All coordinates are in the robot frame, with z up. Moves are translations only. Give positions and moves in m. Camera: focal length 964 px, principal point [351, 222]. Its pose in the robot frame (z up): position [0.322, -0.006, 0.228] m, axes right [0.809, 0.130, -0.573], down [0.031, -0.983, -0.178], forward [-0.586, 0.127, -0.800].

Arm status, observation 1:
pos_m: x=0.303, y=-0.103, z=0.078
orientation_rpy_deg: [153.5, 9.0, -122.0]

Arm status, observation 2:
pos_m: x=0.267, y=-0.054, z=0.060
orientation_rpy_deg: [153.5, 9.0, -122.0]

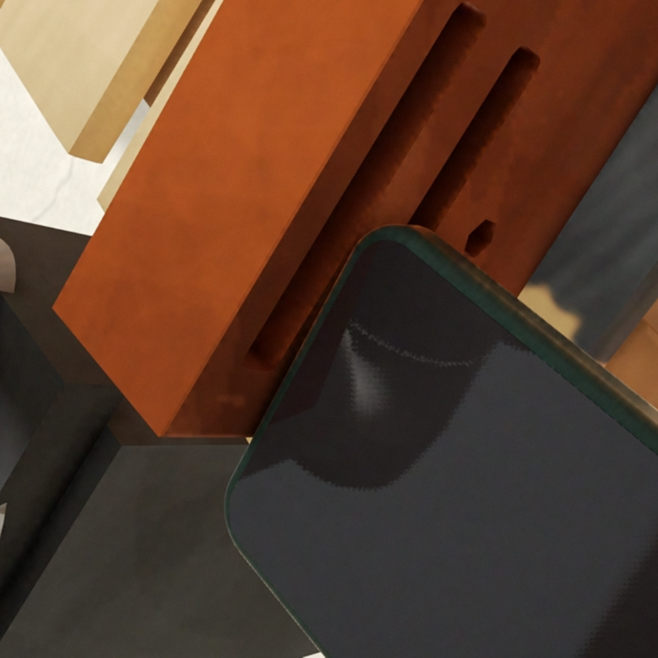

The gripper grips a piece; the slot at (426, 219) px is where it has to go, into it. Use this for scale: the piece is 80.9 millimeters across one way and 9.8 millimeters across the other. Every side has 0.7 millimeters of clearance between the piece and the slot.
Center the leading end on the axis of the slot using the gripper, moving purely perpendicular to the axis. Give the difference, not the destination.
x=0.019, y=0.033, z=-0.014
